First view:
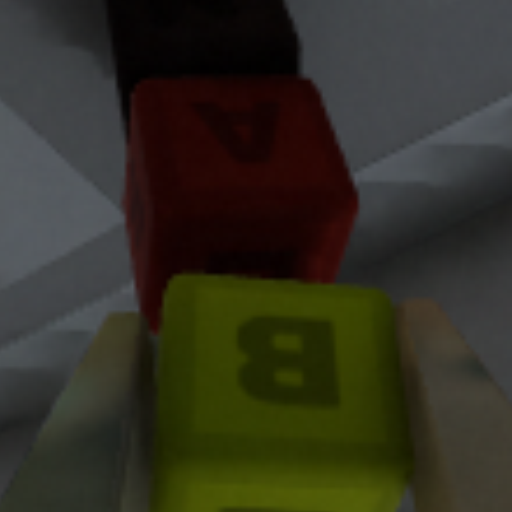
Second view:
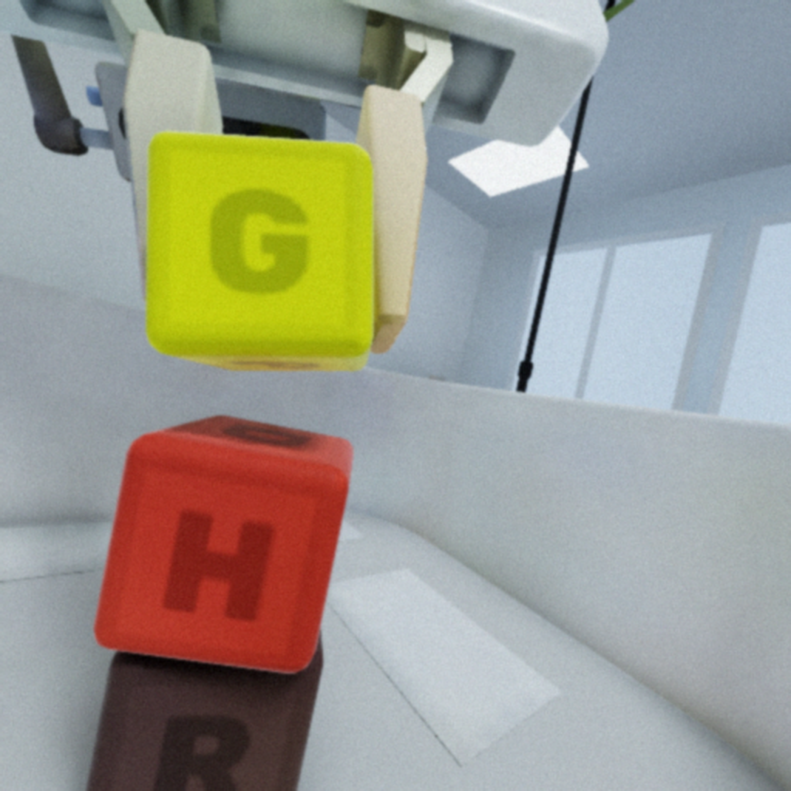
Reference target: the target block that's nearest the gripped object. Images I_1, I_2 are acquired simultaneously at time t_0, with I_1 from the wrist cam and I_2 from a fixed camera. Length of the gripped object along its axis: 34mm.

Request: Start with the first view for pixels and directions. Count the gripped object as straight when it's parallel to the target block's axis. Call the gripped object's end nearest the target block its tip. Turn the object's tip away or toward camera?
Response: toward
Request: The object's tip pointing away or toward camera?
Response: away
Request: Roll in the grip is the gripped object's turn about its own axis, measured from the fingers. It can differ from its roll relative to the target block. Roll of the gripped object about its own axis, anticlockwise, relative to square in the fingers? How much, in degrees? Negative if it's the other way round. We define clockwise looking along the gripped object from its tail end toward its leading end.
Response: -10
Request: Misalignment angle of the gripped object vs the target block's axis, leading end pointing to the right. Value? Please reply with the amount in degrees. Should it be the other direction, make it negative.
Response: 10
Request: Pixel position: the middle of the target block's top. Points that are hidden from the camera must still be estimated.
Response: (250, 277)
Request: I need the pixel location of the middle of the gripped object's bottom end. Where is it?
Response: (266, 344)
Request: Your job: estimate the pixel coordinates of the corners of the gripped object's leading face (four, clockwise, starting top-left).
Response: (171, 264), (390, 281), (346, 410), (157, 397)
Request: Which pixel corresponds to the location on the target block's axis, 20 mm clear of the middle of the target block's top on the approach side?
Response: (276, 375)
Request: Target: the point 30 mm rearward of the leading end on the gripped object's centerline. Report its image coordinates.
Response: (271, 506)
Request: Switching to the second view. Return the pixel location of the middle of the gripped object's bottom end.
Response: (281, 365)
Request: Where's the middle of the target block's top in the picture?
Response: (268, 435)
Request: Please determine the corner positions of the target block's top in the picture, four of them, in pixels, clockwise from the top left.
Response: (131, 431), (216, 411), (352, 438), (346, 471)
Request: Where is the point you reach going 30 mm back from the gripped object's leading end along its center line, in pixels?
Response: (282, 211)
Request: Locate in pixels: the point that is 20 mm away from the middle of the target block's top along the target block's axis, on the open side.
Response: (288, 334)
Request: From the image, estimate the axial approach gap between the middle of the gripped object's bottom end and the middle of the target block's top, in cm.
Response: 1.4 cm
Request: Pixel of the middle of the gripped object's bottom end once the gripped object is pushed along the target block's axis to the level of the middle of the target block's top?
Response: (267, 435)
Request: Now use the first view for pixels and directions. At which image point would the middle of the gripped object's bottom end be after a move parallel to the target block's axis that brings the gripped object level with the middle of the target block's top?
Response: (249, 277)
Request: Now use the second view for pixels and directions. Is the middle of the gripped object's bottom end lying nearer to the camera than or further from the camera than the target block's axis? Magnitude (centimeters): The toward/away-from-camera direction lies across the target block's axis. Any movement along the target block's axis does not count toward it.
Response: 0.0 cm
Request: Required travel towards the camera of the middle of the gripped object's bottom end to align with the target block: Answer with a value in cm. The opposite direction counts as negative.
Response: 0.0
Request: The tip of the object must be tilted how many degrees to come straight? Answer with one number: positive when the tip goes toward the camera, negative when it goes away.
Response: -6°
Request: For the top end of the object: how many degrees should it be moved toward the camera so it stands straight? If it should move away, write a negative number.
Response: +6°
